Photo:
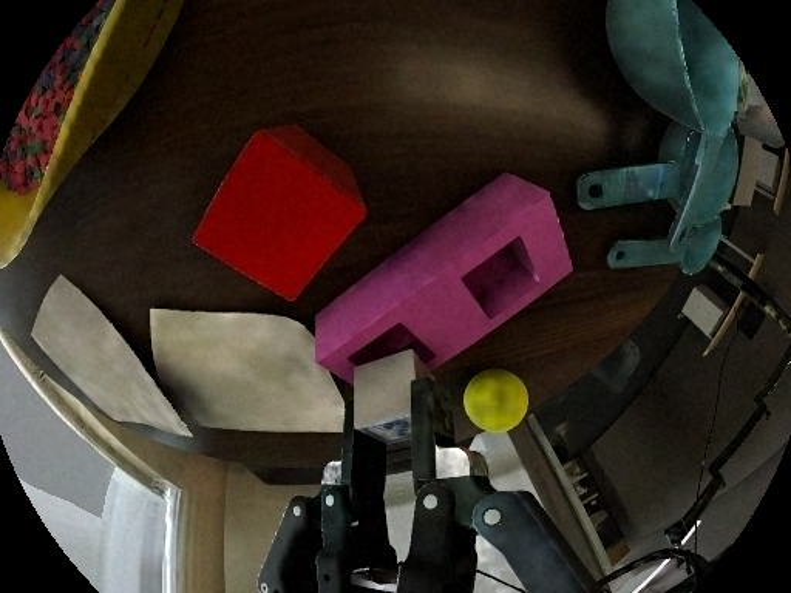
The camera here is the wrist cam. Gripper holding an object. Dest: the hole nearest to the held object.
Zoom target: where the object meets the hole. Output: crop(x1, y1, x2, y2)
crop(290, 290, 470, 470)
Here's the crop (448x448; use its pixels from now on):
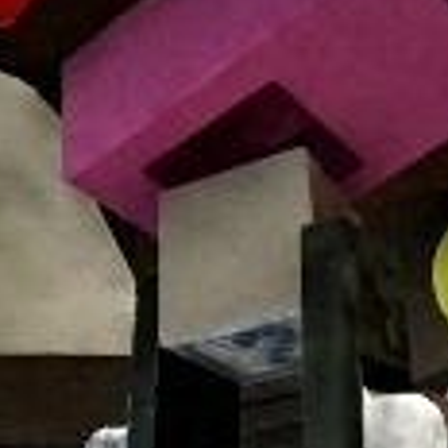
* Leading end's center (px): x=264, y=205
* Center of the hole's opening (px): x=258, y=168
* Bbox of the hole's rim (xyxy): [138, 77, 367, 240]
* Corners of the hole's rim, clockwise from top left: x=138, y=170, x=272, y=77, x=367, y=164, x=246, y=240
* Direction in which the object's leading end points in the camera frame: [-0.09, -0.69, 0.72]
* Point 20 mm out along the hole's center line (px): x=283, y=260
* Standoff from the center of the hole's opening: 3.1 mm
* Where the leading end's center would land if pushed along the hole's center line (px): x=260, y=192
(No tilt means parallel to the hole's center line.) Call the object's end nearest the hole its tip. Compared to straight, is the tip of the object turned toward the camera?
Yes
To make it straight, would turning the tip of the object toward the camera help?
No
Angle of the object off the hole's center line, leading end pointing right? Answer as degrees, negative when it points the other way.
7.4
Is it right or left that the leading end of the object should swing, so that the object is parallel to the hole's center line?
Left
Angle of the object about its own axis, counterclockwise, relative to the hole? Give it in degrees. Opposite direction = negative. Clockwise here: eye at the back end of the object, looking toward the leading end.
-10.0
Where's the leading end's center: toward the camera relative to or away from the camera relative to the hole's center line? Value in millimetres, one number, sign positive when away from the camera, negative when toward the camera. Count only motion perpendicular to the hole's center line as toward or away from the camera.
6.6
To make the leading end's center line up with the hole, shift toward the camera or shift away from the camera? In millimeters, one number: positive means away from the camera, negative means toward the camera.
-6.6
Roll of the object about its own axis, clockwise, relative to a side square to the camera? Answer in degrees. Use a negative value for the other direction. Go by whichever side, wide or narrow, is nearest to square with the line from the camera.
-21.9
